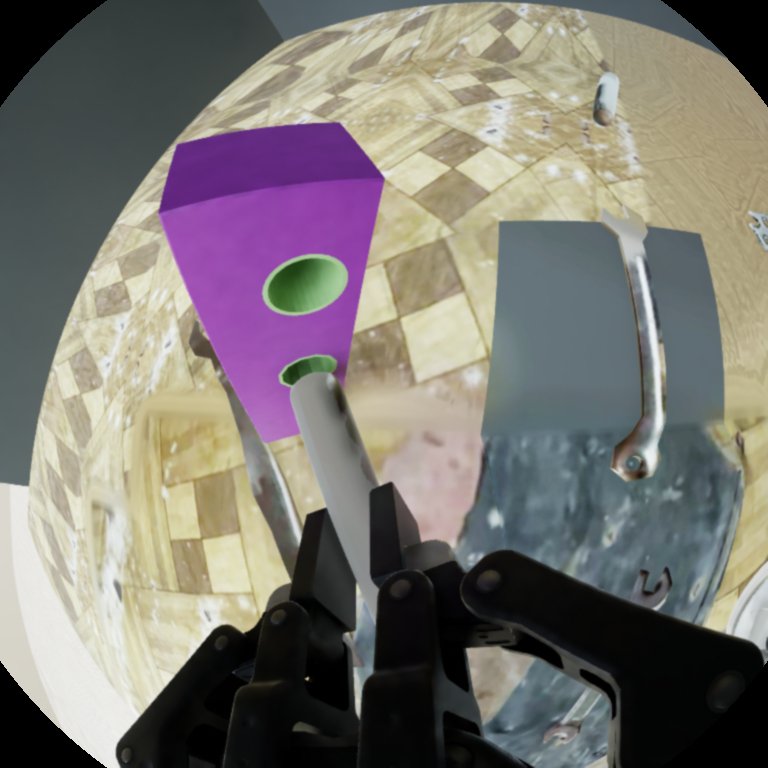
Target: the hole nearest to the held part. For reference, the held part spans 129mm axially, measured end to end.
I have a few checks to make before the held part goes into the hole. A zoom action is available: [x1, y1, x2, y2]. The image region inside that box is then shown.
[150, 310, 380, 540]
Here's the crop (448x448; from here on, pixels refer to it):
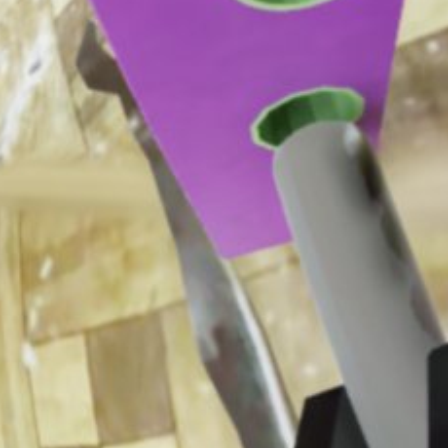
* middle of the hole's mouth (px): (308, 120)
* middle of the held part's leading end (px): (312, 129)
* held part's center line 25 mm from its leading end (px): (353, 252)
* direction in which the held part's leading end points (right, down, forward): [-0.36, -0.89, 0.28]
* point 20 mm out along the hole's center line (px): (337, 214)
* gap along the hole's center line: 2.3 mm
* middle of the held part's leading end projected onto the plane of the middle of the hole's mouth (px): (309, 119)
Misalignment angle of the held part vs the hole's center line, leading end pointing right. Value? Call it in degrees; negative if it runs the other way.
-1
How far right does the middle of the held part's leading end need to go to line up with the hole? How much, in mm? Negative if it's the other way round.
-0.3
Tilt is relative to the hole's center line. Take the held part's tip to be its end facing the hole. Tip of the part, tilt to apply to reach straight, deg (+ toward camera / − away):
-4°
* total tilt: 4 degrees
